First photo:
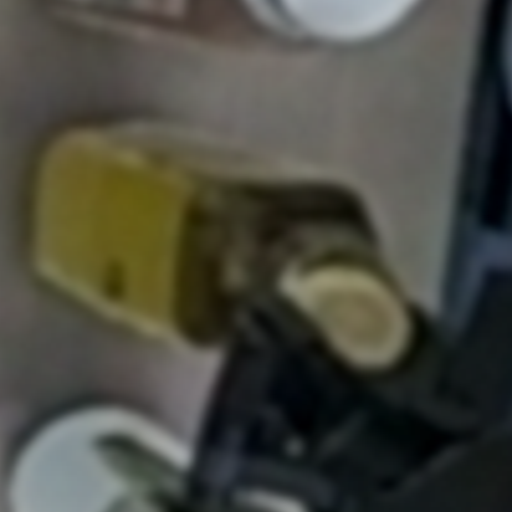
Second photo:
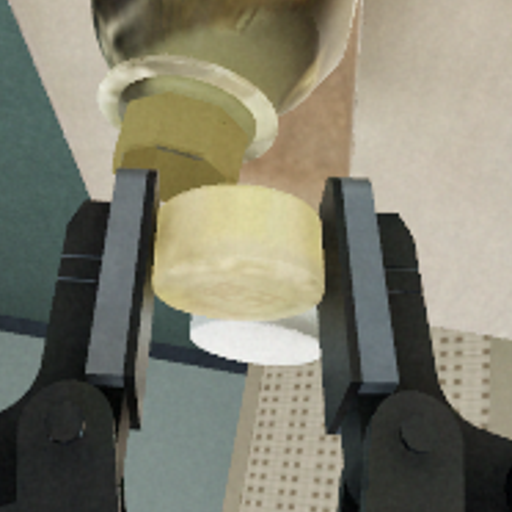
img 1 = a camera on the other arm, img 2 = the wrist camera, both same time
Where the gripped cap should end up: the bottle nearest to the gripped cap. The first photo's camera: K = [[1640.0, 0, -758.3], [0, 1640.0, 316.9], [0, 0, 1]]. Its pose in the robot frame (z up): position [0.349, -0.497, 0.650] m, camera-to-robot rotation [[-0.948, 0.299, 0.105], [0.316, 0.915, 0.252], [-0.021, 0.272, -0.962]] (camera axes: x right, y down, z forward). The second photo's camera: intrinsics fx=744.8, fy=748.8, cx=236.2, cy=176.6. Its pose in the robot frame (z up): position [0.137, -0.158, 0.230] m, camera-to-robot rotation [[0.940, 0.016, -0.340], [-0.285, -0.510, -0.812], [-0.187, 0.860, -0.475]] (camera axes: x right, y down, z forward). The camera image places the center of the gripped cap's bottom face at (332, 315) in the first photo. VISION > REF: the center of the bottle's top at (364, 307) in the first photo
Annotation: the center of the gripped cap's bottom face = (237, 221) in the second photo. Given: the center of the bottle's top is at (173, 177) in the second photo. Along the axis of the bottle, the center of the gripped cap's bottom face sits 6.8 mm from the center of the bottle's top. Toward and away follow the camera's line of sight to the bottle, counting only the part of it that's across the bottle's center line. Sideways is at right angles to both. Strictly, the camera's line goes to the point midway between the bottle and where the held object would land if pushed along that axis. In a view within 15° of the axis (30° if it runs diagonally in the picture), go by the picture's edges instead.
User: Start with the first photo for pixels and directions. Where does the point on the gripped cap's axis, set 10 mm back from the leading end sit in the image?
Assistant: (348, 325)

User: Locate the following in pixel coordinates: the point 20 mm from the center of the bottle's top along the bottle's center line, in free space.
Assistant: (408, 325)

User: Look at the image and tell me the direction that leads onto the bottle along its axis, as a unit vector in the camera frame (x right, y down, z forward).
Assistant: [0.02, -0.27, 0.96]

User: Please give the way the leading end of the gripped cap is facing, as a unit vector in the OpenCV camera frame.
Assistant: [0.17, -0.28, 0.94]

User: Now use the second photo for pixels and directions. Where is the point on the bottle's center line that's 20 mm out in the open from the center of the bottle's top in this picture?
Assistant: (147, 276)

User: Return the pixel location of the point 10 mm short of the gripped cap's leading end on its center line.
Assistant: (235, 272)

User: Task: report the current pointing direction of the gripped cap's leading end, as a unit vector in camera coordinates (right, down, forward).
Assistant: [0.04, -0.87, 0.49]

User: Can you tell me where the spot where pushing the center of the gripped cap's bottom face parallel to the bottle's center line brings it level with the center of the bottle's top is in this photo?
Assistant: (244, 188)

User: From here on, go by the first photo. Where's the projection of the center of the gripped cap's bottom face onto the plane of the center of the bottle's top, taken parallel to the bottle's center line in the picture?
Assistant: (318, 309)

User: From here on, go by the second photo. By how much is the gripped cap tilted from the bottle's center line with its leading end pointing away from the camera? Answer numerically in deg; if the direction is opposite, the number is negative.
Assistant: 2

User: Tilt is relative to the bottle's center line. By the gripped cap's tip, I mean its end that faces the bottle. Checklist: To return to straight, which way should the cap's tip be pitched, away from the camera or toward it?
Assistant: The tip should be pitched 2° toward the camera.

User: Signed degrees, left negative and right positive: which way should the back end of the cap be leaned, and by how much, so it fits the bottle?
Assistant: -9°

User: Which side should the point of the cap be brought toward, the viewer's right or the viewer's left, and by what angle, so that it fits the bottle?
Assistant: The viewer's right, 9°

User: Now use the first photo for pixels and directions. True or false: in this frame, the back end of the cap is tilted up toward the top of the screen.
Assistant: False

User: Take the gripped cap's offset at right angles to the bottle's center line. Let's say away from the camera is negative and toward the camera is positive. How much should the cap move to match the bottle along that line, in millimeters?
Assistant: -12.3 mm

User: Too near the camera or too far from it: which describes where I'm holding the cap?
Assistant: Too near the camera.
